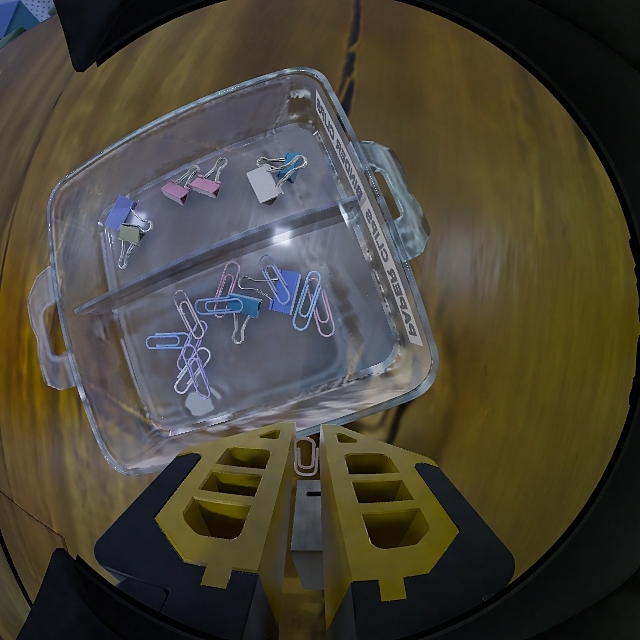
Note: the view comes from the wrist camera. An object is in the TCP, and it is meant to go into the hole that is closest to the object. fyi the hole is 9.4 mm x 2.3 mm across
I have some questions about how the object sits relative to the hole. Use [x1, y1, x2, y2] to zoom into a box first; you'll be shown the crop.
[250, 400, 380, 530]
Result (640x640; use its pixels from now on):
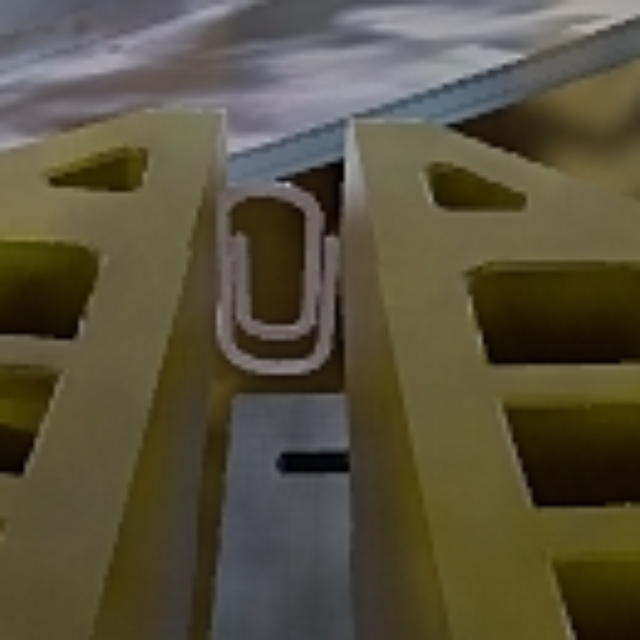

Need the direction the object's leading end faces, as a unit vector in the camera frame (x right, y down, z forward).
[-0.04, 0.78, 0.62]

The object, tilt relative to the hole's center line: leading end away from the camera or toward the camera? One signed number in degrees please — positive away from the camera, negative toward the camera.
19

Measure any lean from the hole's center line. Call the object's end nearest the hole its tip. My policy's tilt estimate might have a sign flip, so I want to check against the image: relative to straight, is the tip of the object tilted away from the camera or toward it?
The tip is tilted away from the camera.

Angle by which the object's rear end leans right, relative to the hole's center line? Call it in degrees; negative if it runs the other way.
4

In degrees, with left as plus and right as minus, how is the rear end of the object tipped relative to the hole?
-4°

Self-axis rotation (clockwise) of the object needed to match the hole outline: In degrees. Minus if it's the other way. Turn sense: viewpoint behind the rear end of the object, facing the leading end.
-1

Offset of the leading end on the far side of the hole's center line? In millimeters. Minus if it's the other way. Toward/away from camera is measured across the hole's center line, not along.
8.0

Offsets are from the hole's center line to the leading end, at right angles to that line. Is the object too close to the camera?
No.

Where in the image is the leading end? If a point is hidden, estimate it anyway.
(274, 370)

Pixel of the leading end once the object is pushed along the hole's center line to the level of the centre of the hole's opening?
(277, 389)

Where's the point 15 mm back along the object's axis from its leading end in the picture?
(275, 285)

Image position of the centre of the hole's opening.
(339, 461)
